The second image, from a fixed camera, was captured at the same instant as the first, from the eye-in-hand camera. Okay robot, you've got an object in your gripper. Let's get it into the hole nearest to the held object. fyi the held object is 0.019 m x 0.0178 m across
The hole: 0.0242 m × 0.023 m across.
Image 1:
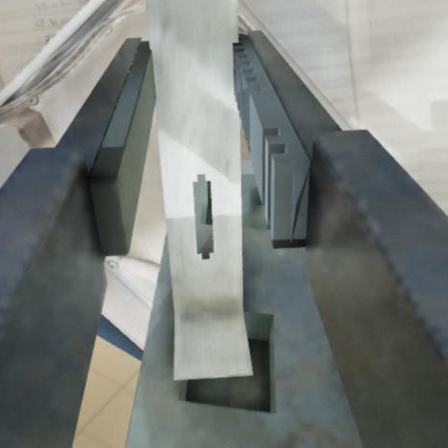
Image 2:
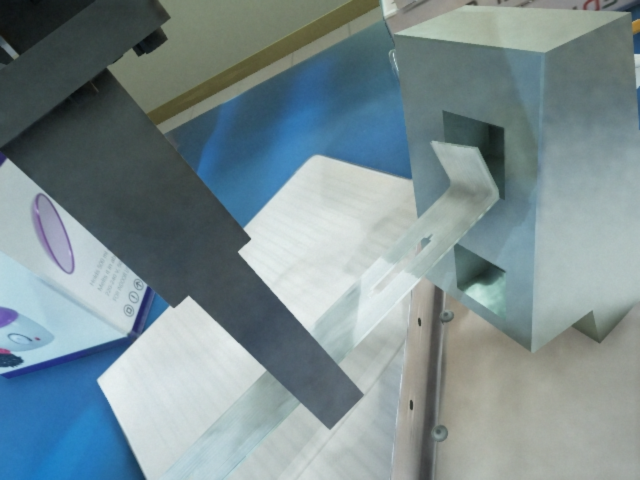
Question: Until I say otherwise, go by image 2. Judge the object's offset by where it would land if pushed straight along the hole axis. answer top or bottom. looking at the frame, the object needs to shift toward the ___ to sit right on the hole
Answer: top
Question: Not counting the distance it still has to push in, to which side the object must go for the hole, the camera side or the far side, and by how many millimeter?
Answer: To the far side, 4.1 mm.
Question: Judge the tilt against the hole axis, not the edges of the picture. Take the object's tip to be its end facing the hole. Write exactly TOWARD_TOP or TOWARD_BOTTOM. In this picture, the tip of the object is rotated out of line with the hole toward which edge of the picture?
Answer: TOWARD_TOP
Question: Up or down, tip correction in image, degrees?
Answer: Down 16°
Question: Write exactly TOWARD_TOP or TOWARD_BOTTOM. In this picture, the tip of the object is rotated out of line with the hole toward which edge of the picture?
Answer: TOWARD_TOP
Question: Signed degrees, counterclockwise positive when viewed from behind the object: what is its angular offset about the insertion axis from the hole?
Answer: +9
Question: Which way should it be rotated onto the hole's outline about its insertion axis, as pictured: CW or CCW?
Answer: CW
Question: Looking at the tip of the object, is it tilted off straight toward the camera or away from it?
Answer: Toward
